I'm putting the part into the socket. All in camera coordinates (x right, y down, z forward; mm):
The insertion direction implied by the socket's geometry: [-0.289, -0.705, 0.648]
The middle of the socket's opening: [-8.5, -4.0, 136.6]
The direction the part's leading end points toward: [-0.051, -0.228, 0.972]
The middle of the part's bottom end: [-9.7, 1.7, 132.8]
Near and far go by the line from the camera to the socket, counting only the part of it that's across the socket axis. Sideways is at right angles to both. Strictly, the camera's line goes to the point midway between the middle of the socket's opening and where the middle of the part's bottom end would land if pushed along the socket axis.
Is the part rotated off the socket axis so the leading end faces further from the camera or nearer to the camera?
Further
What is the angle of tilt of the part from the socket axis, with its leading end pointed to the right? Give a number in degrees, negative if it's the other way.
5.0
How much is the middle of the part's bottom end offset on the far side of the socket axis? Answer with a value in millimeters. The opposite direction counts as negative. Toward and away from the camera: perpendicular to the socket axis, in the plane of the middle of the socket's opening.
0.5
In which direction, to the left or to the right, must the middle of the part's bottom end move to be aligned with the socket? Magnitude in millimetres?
3.3 mm right
